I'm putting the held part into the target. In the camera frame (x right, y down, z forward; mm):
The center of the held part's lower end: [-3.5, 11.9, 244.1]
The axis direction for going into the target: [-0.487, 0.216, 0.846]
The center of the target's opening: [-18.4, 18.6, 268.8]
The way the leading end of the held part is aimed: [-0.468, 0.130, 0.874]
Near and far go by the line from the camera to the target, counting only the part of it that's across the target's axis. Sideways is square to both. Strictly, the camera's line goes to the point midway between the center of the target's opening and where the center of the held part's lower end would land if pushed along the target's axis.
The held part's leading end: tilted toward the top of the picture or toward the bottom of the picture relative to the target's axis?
up
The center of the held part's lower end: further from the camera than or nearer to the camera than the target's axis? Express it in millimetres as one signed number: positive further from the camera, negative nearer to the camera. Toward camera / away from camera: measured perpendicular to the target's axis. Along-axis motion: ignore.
0.7
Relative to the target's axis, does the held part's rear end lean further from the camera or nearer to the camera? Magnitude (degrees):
3° nearer
